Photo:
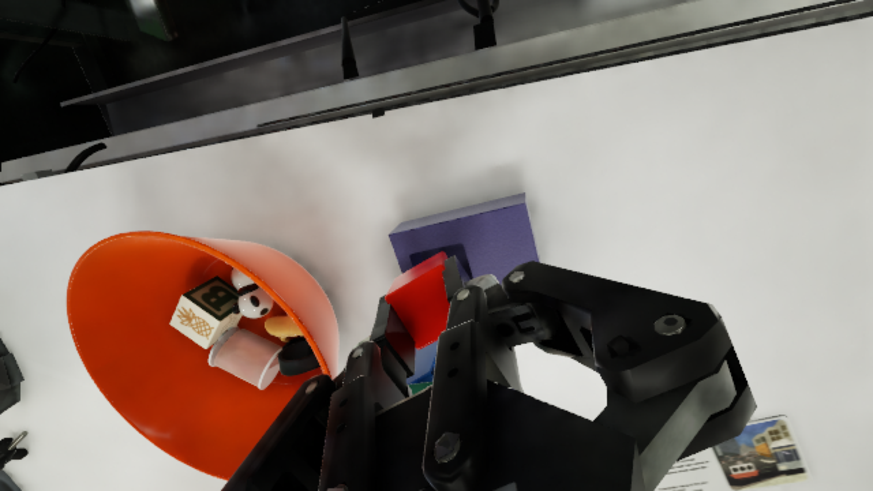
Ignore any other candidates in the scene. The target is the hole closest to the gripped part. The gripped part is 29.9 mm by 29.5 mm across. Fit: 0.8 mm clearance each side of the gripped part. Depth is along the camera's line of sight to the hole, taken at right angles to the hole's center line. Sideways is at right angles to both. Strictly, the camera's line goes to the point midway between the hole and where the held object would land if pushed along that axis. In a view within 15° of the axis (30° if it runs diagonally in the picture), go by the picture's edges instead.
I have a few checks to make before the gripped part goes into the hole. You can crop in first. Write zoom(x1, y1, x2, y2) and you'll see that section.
zoom(370, 220, 510, 360)
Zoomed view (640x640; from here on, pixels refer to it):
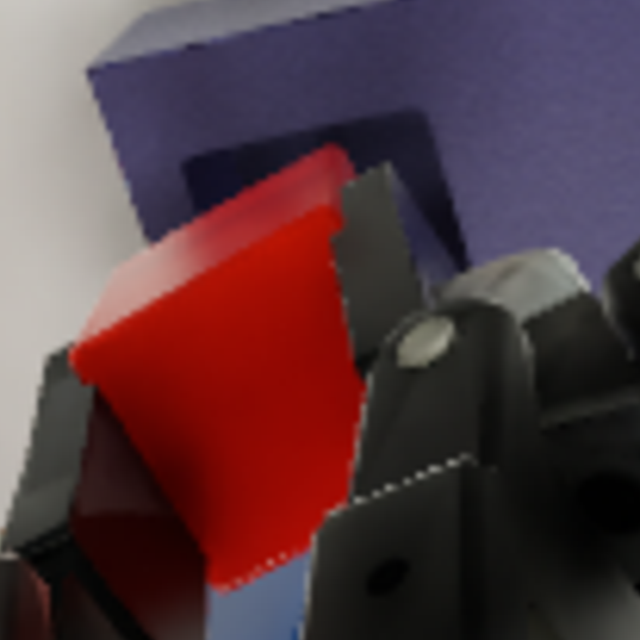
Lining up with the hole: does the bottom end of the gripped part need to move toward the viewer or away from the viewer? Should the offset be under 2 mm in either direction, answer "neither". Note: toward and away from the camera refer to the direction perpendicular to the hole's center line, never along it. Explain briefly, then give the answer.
Leading end at (288, 313), hole at (334, 248)
Gap along the axis ≈ 16.9 mm
Pushed straight in, it lands at (320, 249)
Its miss has a component of 7.3 px away from the viewer
Scale that way ≈ 7.29 px/mm
Offset = 7.3 / 7.29 = 1.0 mm
Answer: neither
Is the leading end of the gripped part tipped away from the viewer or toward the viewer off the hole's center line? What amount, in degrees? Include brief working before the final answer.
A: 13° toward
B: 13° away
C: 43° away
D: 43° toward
Leading end at (288, 313)
30 mm back along its center line: (271, 412)
If it were straight, that would be at (216, 459)
The difference has a component of 60.9 px toward the viewer
At about 8.79 px/mm, that's 60.9 / 8.79 = 6.9 mm
Its rear end leans asin(6.9 / 30) = 13° that way, so its leading end points away from the viewer
Answer: B
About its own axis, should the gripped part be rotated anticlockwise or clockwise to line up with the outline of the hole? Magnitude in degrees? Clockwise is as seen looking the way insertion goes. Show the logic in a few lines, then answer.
Across its leading end, its midline runs from (175, 376) to (403, 249)
Matched to the hole, that would run from (161, 346) to (417, 280)
So it's rolled about 15° anticlockwise
Answer: 15° clockwise
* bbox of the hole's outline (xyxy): [176, 104, 493, 379]
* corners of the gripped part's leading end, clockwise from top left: (107, 268), (336, 137), (469, 359), (242, 482)
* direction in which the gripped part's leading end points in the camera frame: [0.04, -0.19, 0.98]
